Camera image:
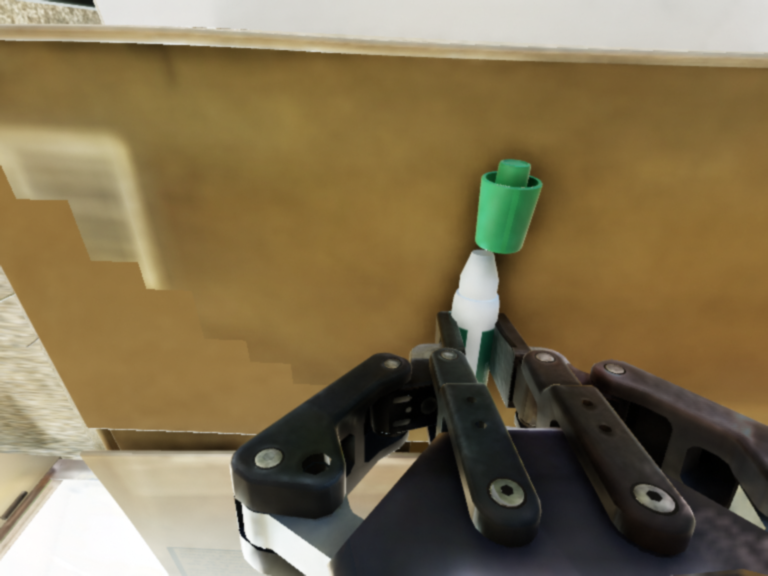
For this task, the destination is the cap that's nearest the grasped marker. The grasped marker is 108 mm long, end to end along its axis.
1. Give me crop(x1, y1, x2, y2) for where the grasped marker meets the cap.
crop(390, 180, 560, 350)
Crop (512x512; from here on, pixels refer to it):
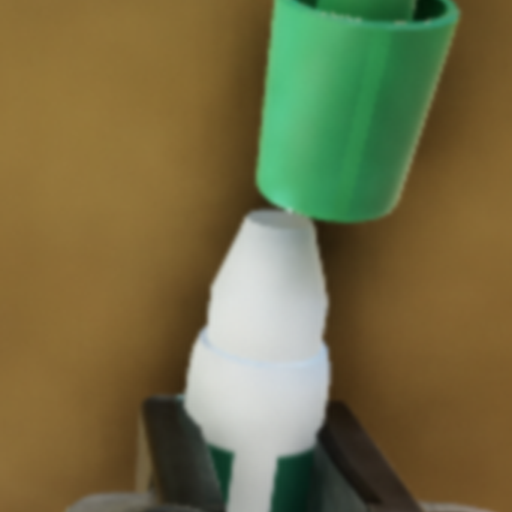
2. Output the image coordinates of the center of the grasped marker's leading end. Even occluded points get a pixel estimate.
(279, 219)
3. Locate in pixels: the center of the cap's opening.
(325, 191)
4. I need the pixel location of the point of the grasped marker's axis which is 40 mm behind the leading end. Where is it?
(240, 500)
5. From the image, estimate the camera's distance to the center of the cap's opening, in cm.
14.8 cm
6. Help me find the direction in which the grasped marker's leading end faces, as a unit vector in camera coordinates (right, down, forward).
[0.04, -0.93, -0.38]
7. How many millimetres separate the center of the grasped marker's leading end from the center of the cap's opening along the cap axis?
6.3 mm
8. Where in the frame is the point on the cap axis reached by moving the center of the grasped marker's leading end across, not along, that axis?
(315, 239)
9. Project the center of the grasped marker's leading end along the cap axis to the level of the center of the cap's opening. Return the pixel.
(288, 172)
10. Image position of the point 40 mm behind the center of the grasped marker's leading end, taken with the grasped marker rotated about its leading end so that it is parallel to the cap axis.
(229, 474)
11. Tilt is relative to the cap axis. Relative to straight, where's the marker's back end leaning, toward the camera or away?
It's leaning toward the camera.
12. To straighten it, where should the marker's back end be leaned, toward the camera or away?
It should be leaned away from the camera.
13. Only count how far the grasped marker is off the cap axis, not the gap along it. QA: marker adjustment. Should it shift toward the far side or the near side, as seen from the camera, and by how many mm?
Near side, 3.9 mm
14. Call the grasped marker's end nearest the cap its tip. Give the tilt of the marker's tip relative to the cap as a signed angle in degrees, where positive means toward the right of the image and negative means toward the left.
-3°
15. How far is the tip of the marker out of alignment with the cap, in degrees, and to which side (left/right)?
3 degrees, left
